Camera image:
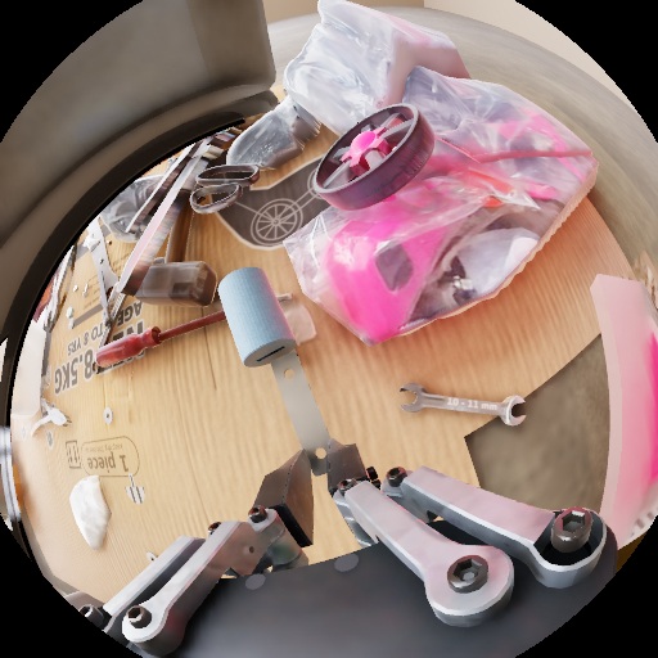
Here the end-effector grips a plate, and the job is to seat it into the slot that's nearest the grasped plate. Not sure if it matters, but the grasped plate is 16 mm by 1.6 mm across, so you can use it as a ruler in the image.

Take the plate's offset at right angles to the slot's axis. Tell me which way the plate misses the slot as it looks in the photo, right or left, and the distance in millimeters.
Right, 5.8 millimeters
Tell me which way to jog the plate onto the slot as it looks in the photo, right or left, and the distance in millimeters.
Left, 5.8 millimeters
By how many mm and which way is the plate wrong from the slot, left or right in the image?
5.8 mm right
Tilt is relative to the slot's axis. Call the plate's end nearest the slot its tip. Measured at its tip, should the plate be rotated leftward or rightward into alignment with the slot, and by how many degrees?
Leftward, 4°
